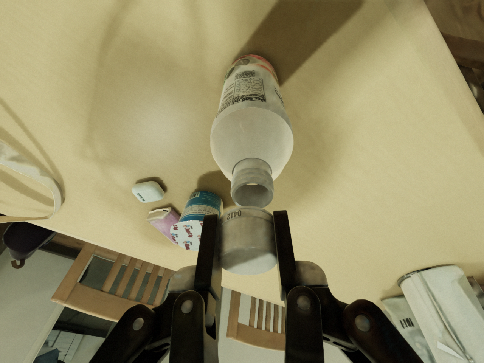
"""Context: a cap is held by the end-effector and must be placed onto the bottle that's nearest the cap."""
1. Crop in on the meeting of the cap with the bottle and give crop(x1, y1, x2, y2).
crop(190, 170, 320, 300)
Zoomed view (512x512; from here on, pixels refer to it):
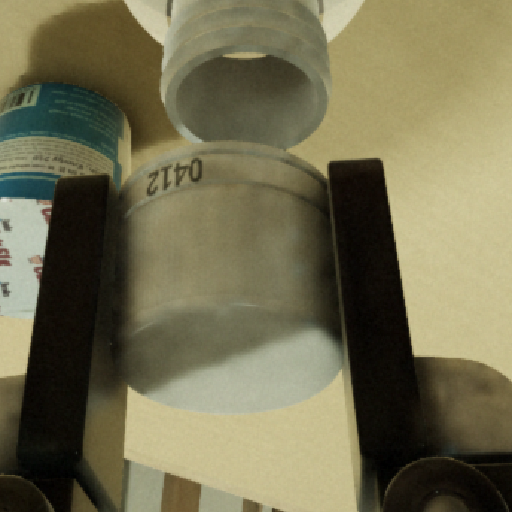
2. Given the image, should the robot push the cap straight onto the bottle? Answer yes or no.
No. Move the cap 0.0030 m right and 0.0067 m towards the camera. Then push it straight on.
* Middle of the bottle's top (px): [246, 104]
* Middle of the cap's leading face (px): [226, 212]
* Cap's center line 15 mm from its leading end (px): [227, 306]
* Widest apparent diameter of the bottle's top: 164 px
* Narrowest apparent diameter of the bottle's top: 112 px
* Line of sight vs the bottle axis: 46.8 deg
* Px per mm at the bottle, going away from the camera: 4.5
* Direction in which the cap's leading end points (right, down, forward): [0.02, -0.68, 0.73]
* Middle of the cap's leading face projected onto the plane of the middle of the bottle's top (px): [227, 133]
